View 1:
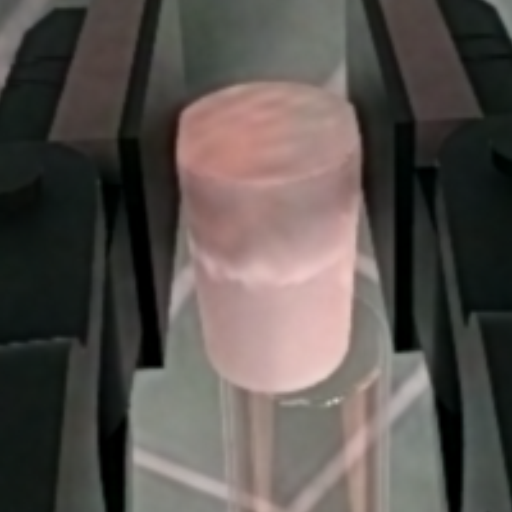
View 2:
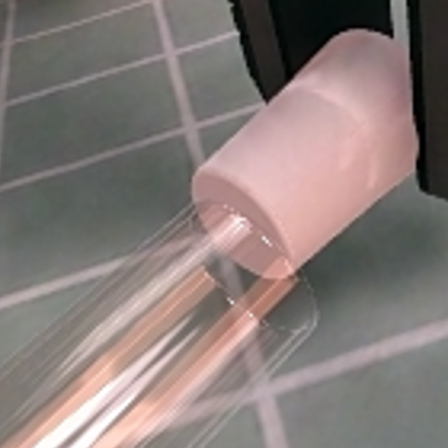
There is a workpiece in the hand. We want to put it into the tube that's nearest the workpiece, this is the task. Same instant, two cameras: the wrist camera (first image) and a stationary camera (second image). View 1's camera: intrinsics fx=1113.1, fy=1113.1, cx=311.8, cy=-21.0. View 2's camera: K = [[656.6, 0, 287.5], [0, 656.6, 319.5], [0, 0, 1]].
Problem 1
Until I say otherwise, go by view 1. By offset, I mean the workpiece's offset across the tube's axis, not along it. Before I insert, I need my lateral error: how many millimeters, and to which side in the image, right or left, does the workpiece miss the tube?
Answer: 3.1 mm, left
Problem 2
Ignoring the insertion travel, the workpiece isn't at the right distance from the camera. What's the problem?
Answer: It's too close to the camera.
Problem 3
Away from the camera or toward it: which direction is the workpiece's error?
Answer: Toward the camera.
